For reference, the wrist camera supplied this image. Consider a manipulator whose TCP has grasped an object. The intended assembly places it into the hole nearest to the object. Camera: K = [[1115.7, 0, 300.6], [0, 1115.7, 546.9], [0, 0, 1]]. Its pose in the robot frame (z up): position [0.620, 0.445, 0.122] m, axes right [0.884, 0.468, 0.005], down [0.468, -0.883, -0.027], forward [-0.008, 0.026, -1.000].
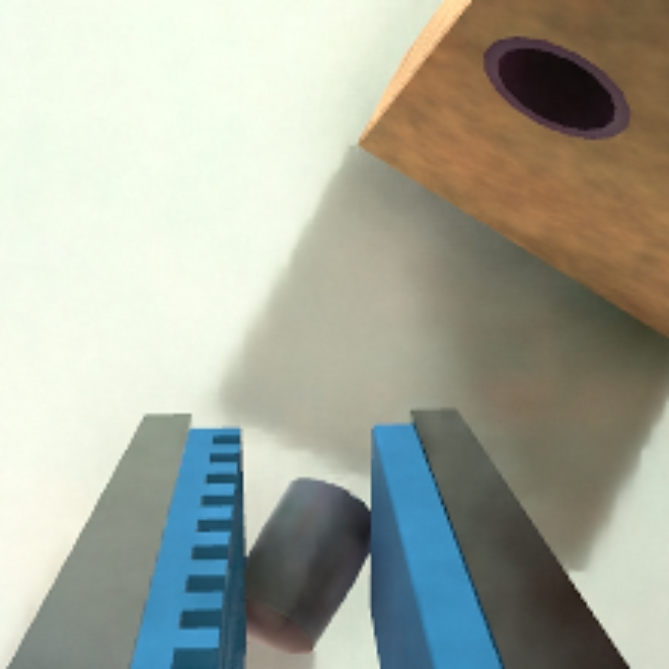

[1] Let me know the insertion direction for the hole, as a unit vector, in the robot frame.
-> [0.00, 1.00, 0.00]
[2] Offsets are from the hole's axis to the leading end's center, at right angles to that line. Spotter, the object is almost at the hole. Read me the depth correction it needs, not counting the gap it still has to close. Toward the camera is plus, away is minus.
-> +6.2 mm
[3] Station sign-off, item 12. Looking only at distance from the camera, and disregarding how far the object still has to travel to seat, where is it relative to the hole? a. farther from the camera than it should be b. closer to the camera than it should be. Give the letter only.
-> a
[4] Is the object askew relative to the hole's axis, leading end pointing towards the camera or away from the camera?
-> away
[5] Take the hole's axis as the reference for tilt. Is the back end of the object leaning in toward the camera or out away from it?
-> toward
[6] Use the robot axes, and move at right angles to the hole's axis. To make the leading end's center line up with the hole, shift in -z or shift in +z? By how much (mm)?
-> 6.2 mm +z
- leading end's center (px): (336, 505)
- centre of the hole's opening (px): (555, 90)
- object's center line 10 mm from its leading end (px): (279, 606)
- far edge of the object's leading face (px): (326, 524)
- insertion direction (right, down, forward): [0.47, -0.88, 0.03]
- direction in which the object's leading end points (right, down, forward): [0.46, -0.80, 0.39]
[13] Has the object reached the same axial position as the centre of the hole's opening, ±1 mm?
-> no
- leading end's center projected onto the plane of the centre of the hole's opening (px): (538, 123)
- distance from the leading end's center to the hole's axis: 6.2 mm
